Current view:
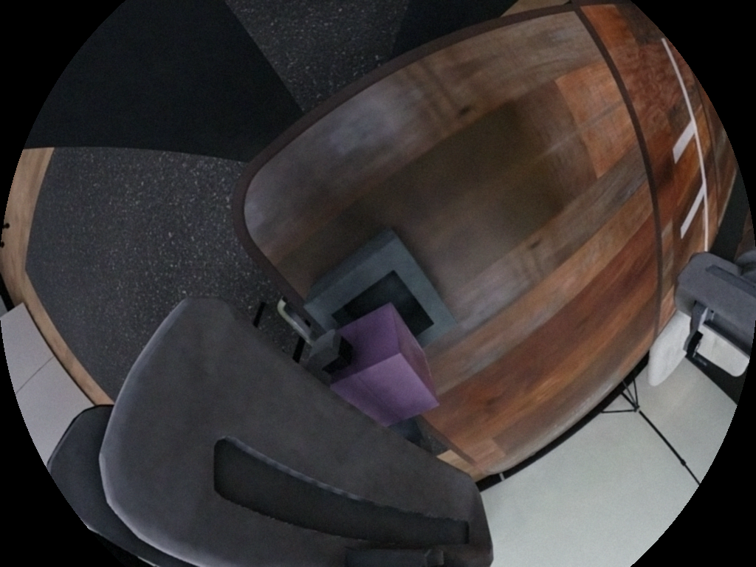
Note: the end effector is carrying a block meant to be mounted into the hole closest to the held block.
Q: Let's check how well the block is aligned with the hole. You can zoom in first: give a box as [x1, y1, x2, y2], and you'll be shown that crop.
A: [290, 210, 510, 430]
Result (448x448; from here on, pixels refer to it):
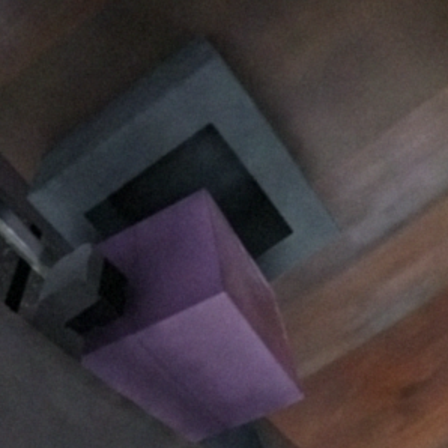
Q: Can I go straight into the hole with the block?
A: No. Tilt the block's tail end 3.4° right and 3.3° closer to the camera, pivoting on its leading end. Roll it 5.5° counterclockwise, as seen from its tail end. Shift the block 8.4 mm right and 15.3 mm closer to the camera. Then slide it straight in.
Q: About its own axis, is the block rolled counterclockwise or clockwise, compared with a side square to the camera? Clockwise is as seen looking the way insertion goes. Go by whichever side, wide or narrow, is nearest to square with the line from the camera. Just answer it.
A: Counterclockwise
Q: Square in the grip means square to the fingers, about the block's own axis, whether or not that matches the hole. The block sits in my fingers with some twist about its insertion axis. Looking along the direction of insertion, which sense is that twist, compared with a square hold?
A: Clockwise
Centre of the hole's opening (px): [191, 224]
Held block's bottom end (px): [176, 275]
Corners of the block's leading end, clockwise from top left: [72, 256], [205, 186], [273, 290], [152, 346]
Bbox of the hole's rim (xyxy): [82, 121, 294, 310]
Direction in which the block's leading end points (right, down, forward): [-0.05, -0.42, 0.91]
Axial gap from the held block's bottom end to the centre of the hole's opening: 4.7 mm
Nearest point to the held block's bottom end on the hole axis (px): [193, 231]
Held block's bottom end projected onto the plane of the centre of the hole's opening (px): [174, 267]
